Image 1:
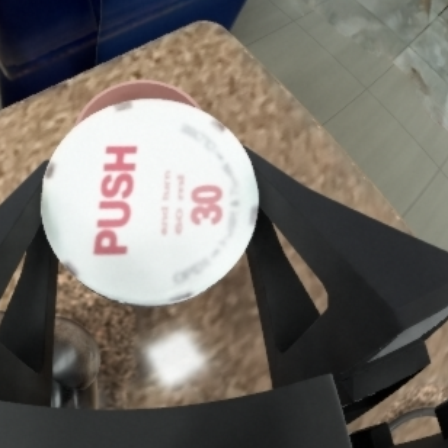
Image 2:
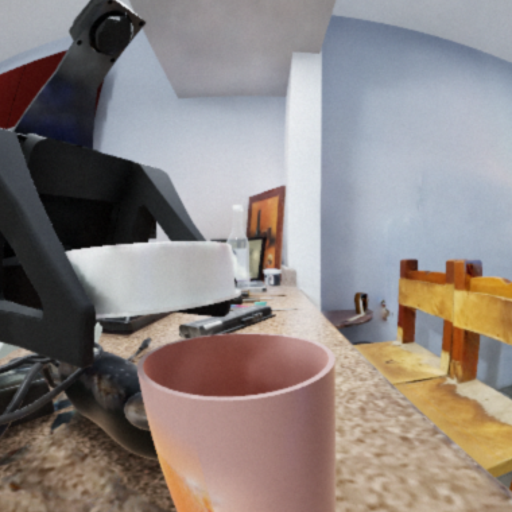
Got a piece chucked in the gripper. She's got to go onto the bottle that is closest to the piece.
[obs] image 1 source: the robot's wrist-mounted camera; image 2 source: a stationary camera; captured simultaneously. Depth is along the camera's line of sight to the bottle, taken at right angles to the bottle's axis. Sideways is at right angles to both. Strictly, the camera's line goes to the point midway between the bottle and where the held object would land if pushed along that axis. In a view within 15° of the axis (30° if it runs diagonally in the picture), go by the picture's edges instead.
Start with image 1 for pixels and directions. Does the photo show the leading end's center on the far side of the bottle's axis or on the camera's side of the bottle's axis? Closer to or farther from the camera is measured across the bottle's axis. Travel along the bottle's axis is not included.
Camera's side
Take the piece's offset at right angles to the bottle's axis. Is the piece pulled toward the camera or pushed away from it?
pulled
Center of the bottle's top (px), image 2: (235, 356)
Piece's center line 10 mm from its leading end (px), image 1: (149, 197)
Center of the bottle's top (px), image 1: (140, 134)
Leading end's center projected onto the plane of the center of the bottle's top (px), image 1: (150, 217)
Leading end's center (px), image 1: (149, 206)
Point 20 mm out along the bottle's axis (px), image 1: (137, 103)
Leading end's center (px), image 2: (144, 301)
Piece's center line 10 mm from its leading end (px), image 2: (140, 267)
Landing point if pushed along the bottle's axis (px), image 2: (148, 342)
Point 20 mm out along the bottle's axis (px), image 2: (230, 277)
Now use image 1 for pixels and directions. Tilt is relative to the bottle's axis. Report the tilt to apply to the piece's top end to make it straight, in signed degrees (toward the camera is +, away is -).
-4°
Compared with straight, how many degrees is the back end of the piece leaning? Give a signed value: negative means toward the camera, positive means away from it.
-4°
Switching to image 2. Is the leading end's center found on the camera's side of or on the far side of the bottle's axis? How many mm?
19.4 mm to the far side
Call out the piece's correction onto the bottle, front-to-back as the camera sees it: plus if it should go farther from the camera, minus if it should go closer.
-19.4 mm
